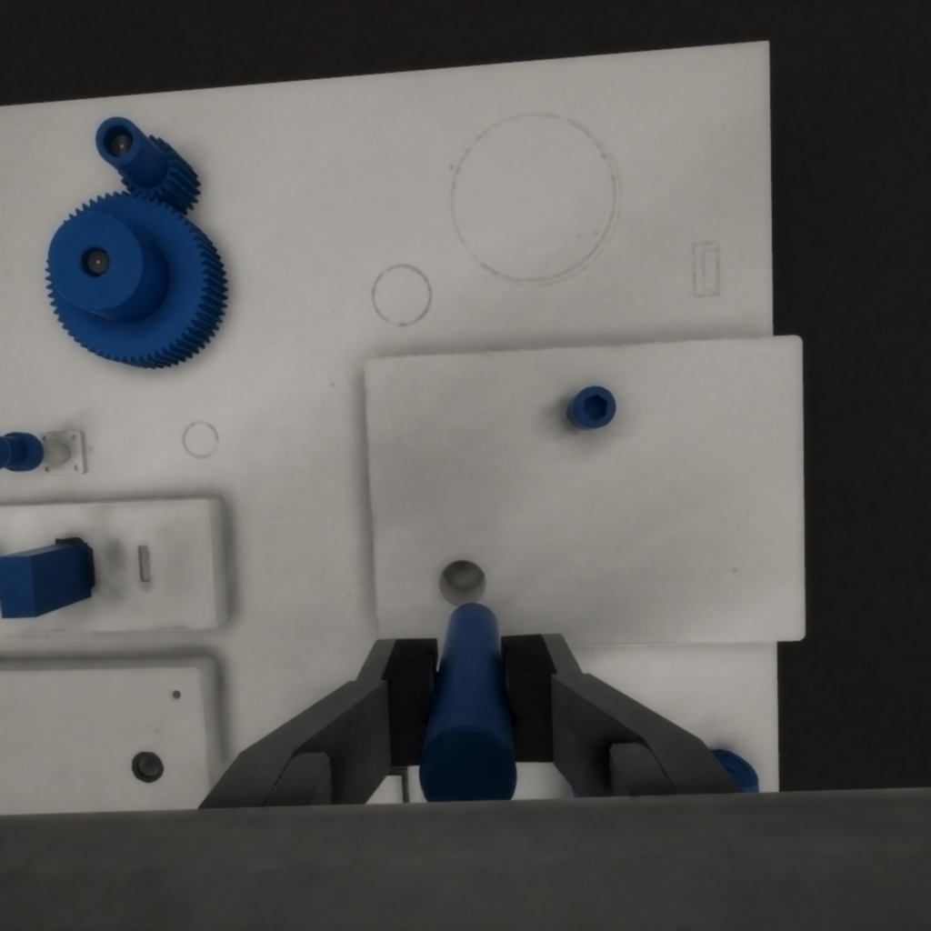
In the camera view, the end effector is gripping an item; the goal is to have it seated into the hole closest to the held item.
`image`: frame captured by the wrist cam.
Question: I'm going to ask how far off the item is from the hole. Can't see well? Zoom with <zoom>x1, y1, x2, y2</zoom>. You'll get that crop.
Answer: <zoom>270, 460, 650, 840</zoom>
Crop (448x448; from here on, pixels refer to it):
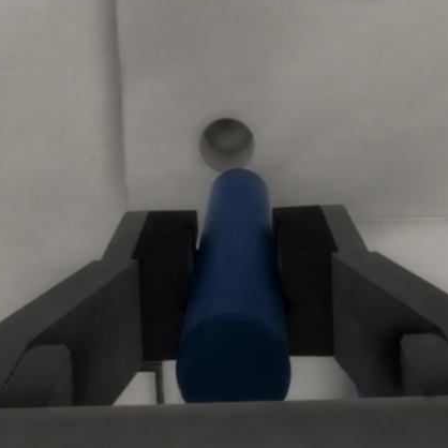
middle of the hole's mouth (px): [227, 145]
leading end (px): [239, 197]
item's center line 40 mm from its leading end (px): [235, 315]
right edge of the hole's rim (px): [254, 147]
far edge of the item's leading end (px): [237, 228]
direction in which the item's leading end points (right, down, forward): [0.04, 0.01, 1.00]
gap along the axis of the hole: 15 mm
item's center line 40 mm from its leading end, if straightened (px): [236, 326]
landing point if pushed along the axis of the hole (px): [239, 172]
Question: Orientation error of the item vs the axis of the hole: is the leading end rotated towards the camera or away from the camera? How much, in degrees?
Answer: away, 2.6°
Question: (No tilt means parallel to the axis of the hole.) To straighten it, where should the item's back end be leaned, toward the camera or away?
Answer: It should be leaned away from the camera.
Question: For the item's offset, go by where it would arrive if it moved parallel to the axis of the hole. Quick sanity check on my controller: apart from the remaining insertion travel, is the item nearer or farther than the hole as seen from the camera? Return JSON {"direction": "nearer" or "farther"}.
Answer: {"direction": "farther"}
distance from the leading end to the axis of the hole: 9 mm
